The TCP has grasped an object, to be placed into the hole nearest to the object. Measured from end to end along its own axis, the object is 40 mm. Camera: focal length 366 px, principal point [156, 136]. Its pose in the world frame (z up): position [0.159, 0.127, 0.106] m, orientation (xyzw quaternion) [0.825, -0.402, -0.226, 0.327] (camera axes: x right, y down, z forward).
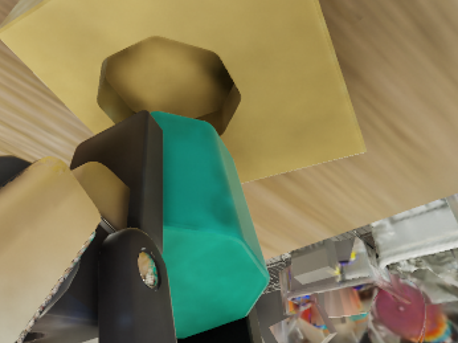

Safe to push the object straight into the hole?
Not yet. Tilt the object's tail end 6 degrees left and 12 degrees away from the camera, pivoting on its leading end. Shift the object 2 mm left and 17 mm towards the camera. Then slide it straight in.
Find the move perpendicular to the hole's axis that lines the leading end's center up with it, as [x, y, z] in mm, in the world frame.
[13.6, 10.8, 0.0]
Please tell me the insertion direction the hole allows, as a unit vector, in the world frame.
[0.00, 0.00, -1.00]
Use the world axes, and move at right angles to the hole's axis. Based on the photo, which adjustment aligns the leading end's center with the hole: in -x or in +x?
+x
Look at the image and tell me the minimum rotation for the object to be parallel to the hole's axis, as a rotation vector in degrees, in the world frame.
[1, -13, 0]
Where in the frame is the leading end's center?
[165, 167]
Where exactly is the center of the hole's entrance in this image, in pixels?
[166, 100]
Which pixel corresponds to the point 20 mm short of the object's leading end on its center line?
[168, 219]
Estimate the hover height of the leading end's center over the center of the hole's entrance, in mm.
10
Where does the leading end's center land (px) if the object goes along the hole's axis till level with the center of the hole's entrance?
[168, 142]
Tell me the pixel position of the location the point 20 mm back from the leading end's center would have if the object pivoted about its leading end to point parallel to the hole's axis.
[158, 228]
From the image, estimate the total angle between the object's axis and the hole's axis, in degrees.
14
